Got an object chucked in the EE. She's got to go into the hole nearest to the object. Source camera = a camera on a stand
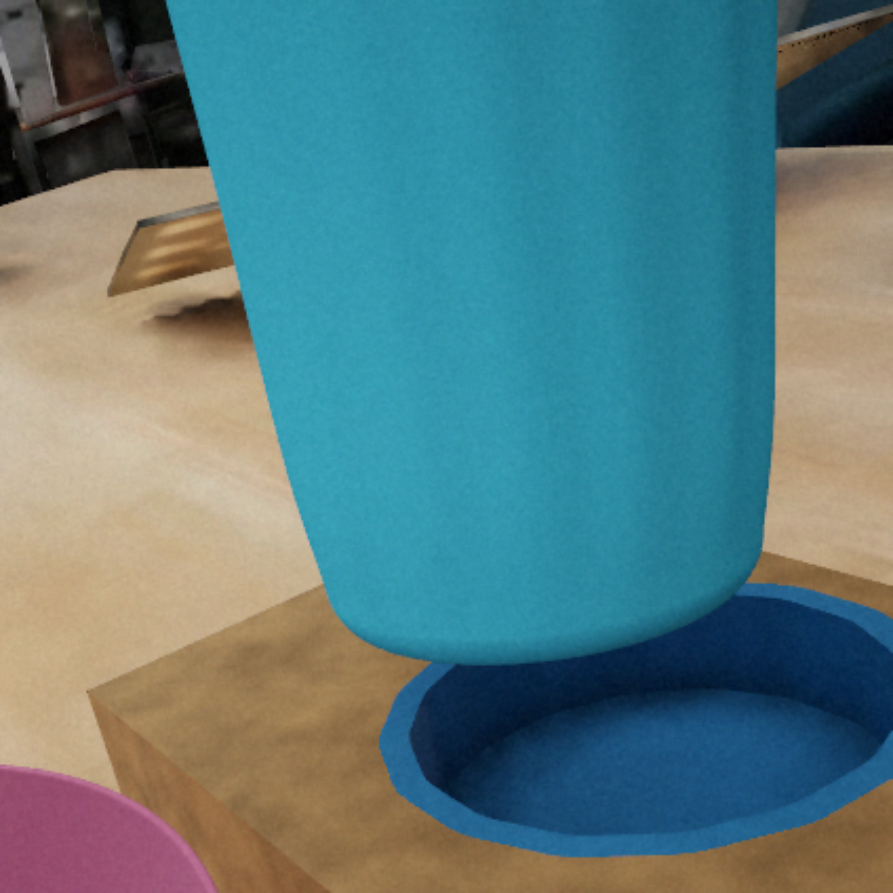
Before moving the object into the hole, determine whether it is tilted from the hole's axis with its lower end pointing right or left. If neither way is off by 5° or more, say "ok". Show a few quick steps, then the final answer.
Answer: Lower end at (541, 594)
50 mm back along its center line: (490, 193)
If it were straight, that would be at (473, 202)
The difference has a component of 17.9 px right
At about 8.93 px/mm, that's 17.9 / 8.93 = 2.0 mm
Its upper end leans asin(2.0 / 50) = 2° that way, so its lower end points left
=> ok
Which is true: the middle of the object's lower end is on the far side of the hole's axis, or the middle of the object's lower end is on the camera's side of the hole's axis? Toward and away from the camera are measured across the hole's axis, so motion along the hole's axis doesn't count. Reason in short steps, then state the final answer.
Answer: Lower end at (541, 594), hole at (643, 698)
Gap along the axis ≈ 12.4 mm
Pushed straight in, it lands at (555, 677)
Its miss has a component of 33.8 px away from the camera
Scale that way ≈ 3.72 px/mm
Offset = 33.8 / 3.72 = 9.1 mm
=> far side
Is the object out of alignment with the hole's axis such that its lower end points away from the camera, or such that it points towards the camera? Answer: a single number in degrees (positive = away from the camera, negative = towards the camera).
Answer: -5
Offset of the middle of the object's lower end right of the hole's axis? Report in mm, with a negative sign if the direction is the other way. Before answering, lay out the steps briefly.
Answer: Lower end at (541, 594), hole at (643, 698)
Gap along the axis ≈ 12.4 mm
Pushed straight in, it lands at (555, 677)
Its miss has a component of 83.5 px left
Scale that way ≈ 8.0 px/mm
Offset = 83.5 / 8.0 = 10.4 mm
=> -10.4
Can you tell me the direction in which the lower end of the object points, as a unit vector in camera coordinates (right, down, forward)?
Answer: [0.20, 0.92, 0.35]
